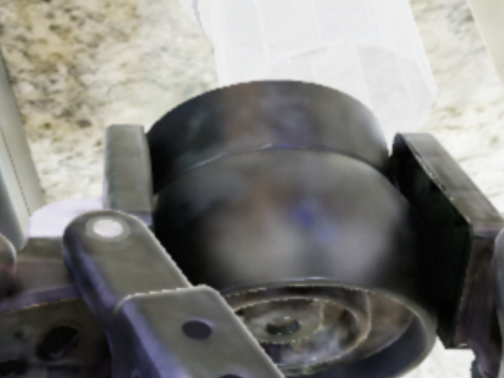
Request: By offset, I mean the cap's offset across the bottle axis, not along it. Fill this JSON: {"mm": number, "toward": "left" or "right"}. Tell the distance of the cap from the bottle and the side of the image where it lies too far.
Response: {"mm": 15.0, "toward": "left"}
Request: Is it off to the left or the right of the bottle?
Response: left
